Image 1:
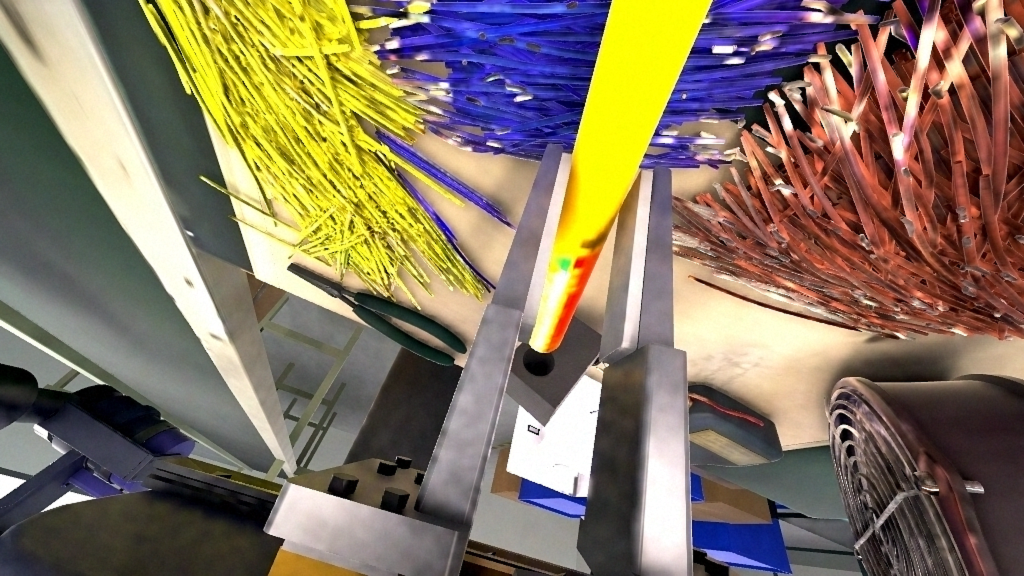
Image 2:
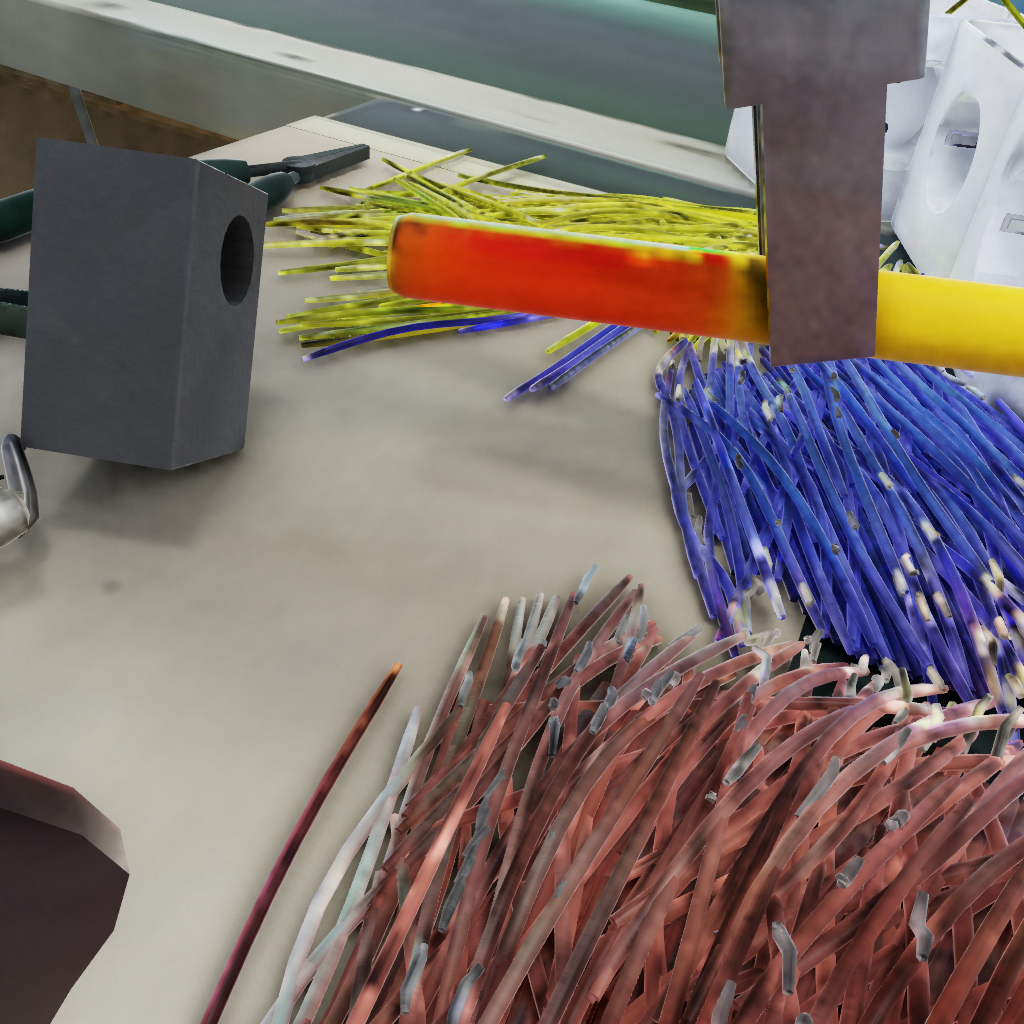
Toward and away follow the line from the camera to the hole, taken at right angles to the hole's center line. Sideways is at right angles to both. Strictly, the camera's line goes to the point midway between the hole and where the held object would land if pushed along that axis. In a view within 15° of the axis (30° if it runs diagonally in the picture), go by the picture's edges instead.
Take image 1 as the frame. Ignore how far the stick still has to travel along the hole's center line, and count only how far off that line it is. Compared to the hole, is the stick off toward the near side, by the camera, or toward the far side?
Toward the near side, 6 mm.
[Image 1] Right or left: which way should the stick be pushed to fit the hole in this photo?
It should be pushed to the right.
